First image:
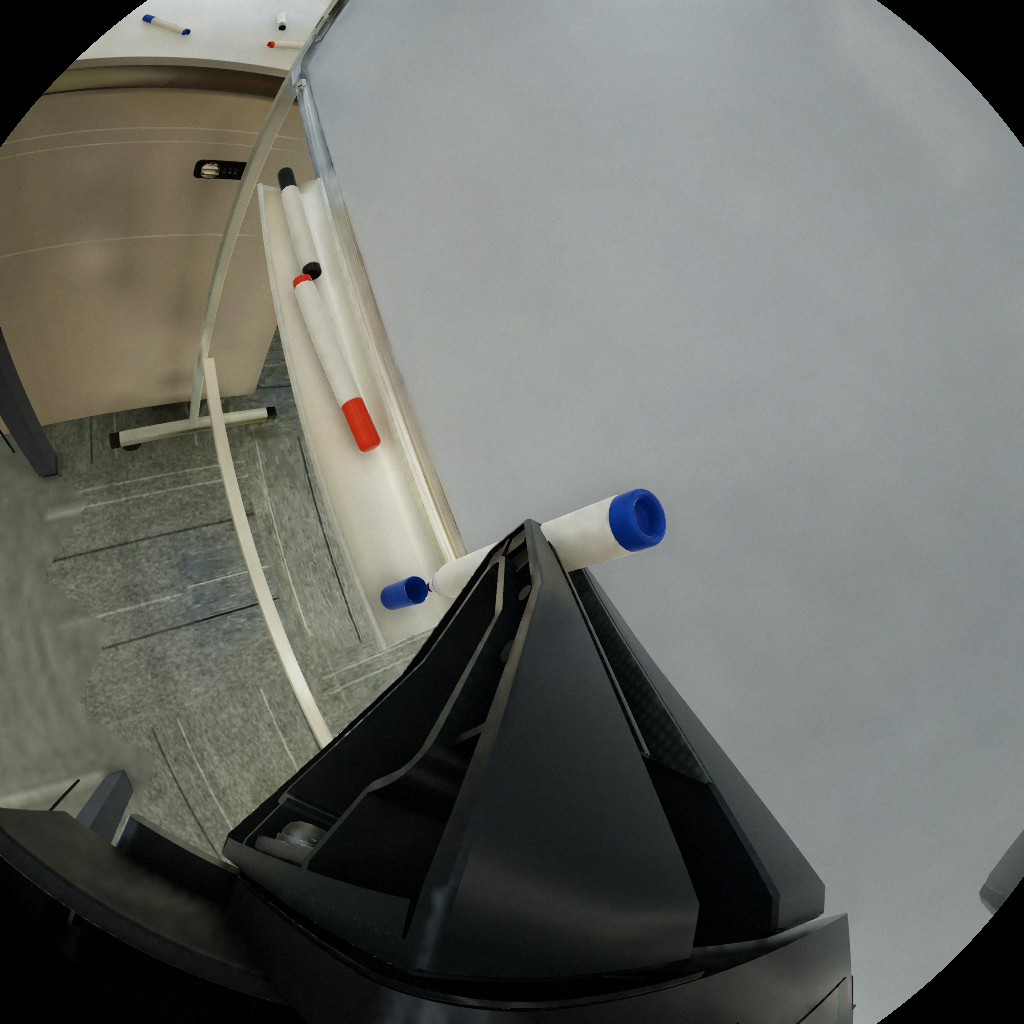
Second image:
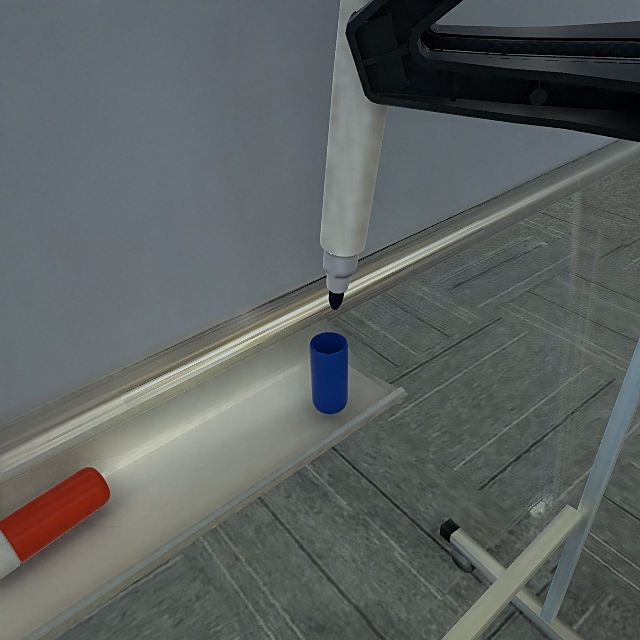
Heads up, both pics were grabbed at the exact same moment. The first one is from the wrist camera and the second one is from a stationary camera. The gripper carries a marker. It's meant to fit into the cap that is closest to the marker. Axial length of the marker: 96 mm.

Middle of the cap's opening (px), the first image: (416, 589)
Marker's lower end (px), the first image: (428, 587)
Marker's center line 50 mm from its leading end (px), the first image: (503, 564)
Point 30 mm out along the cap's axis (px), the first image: (460, 575)
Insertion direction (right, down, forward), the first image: [-0.64, 0.30, 0.71]
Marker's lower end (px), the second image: (334, 309)
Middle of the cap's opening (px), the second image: (328, 343)
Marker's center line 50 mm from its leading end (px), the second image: (357, 120)
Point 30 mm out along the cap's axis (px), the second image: (328, 245)
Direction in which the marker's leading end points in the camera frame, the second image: [-0.08, 0.75, 0.66]
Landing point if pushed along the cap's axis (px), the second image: (334, 345)
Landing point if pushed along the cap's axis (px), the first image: (412, 592)
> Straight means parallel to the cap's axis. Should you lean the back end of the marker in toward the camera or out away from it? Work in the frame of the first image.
away
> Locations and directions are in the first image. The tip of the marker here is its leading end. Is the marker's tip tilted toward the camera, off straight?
No.
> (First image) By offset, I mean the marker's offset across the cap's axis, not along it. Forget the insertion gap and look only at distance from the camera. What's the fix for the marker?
Move it away from the camera.
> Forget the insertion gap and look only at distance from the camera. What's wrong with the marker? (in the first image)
Too close to the camera.
